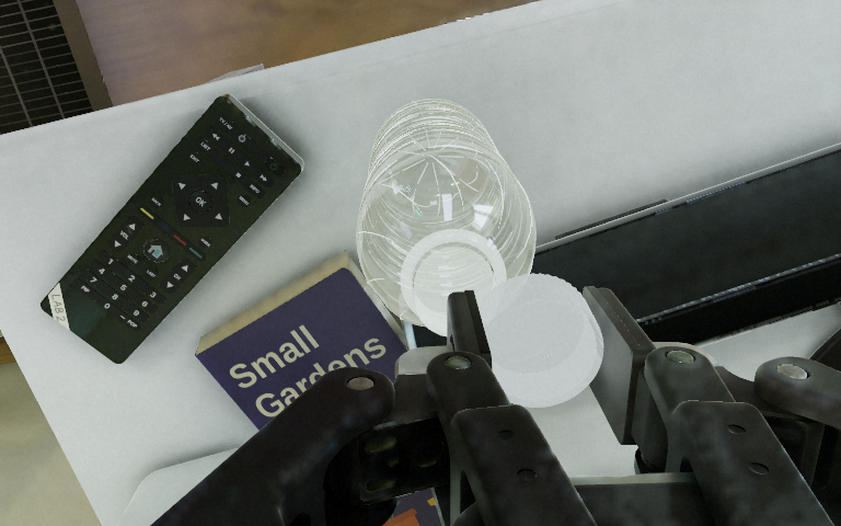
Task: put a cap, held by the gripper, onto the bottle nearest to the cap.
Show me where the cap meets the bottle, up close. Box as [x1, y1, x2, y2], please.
[370, 150, 680, 460]
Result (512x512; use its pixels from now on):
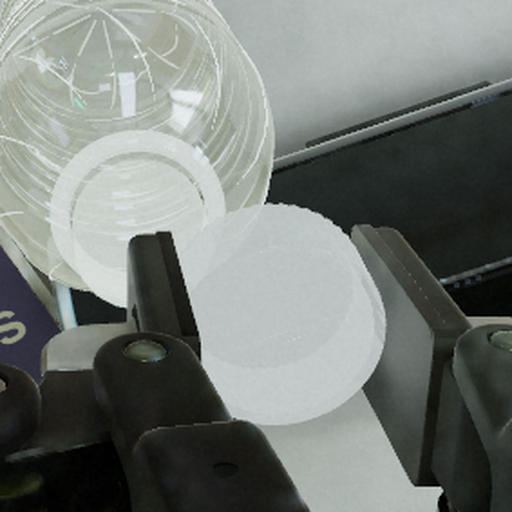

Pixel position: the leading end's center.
(265, 293)

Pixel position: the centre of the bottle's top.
(143, 247)

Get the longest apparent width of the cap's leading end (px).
200 px

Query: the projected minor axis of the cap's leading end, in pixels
173 px

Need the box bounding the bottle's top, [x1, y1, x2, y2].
[73, 182, 213, 310]

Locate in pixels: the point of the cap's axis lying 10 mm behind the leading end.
(278, 327)

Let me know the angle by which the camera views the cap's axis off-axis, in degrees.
30°

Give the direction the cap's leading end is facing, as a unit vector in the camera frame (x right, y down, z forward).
[-0.02, -0.38, 0.92]

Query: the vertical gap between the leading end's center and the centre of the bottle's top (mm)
27 mm

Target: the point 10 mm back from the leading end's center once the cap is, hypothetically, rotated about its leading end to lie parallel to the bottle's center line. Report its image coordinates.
(278, 326)

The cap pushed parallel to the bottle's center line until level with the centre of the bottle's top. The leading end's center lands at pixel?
(238, 222)
